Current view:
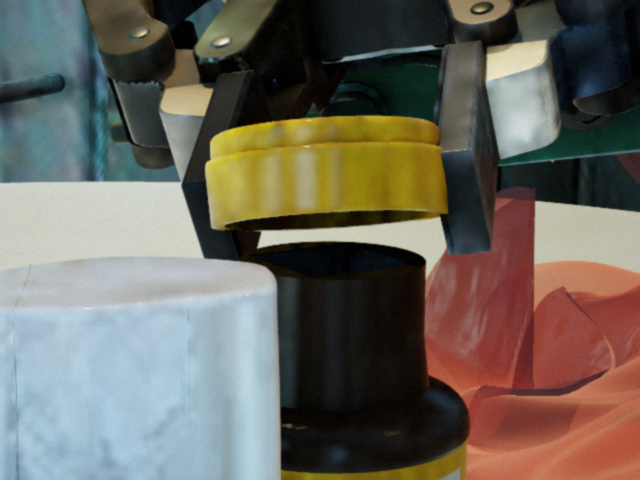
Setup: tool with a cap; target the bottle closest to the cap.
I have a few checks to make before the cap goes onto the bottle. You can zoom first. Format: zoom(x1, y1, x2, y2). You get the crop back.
zoom(160, 30, 540, 410)
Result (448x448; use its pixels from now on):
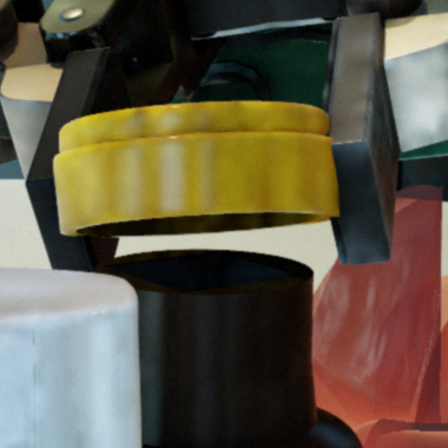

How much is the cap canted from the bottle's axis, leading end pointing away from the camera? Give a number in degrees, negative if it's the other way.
-15

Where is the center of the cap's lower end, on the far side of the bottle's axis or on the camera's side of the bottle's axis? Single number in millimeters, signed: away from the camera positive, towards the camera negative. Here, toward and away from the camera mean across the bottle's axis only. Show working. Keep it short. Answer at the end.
Leading end at (199, 225), bottle at (203, 270)
Gap along the axis ≈ 6.5 mm
Pushed straight on, it lands at (199, 269)
Its miss has a component of 0.3 px away from the camera
Scale that way ≈ 1.47 px/mm
Offset = 0.3 / 1.47 = 0.2 mm
Final answer: 0.2
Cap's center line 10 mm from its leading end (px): (195, 155)
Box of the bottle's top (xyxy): [93, 247, 313, 294]
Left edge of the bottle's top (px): (92, 269)
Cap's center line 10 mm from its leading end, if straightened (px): (200, 155)
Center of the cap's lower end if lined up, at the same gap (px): (203, 225)
